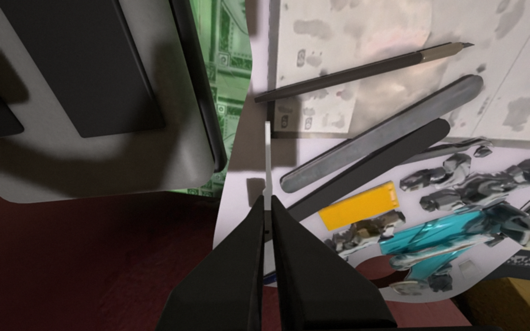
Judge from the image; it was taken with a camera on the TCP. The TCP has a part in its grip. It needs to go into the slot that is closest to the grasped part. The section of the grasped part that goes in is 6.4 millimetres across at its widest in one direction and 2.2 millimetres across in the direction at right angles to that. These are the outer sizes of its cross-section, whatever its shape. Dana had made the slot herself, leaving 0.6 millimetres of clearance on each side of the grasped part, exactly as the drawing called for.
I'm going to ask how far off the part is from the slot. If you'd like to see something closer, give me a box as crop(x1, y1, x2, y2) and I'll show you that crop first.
crop(220, 160, 320, 260)
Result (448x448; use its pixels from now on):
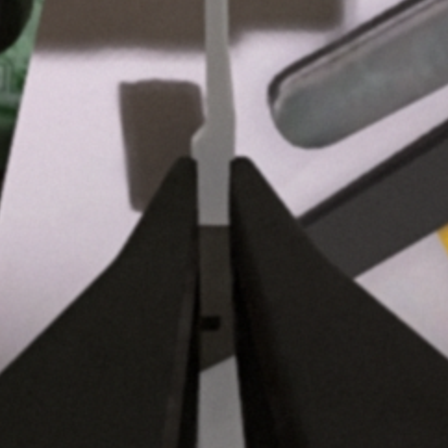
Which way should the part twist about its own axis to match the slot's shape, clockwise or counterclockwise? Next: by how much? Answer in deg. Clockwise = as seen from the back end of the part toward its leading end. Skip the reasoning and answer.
0°
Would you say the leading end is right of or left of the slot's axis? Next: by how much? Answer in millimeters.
Right, 3.4 mm
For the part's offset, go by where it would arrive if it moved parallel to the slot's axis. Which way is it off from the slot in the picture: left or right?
Right
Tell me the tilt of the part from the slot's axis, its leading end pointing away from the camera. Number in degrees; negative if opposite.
19
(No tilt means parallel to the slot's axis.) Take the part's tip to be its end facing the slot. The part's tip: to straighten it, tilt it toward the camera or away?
Toward, by 19°.
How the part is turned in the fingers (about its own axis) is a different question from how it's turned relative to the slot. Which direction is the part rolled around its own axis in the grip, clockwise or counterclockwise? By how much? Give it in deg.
Clockwise, 2°
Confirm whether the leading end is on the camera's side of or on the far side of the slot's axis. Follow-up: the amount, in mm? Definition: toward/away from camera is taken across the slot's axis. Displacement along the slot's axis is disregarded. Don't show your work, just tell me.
Far side, 0.1 mm
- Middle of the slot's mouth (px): [199, 323]
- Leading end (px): [213, 220]
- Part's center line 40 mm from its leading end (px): [209, 54]
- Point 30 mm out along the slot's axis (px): [190, 185]
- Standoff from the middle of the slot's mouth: 22.7 mm
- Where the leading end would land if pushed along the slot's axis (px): [218, 321]
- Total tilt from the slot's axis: 19°
